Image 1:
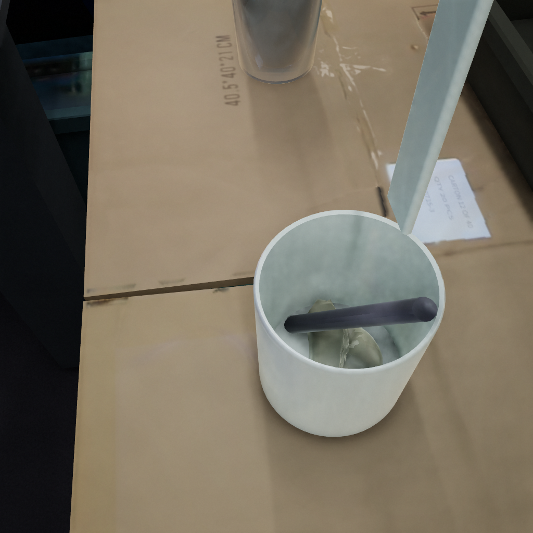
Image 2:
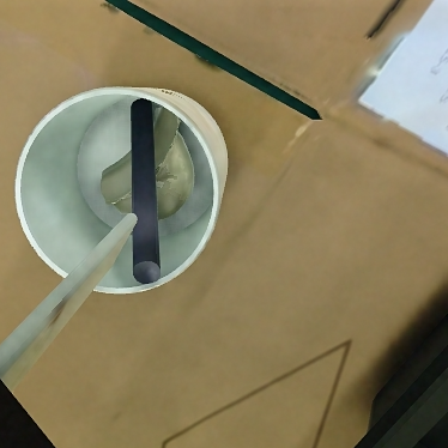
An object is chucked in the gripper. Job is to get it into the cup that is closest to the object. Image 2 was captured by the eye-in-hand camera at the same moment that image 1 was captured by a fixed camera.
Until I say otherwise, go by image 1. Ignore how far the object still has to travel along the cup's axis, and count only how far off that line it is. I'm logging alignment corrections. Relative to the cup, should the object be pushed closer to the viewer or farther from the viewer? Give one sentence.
It should be pushed closer to the viewer.

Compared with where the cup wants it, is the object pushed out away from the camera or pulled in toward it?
Pushed out

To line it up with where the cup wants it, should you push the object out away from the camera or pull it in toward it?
Pull in

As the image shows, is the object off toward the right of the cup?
Yes

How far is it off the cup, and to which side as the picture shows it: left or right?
12 mm to the right

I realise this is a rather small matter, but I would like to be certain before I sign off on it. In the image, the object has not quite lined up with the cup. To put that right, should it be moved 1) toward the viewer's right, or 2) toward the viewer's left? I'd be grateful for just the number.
2
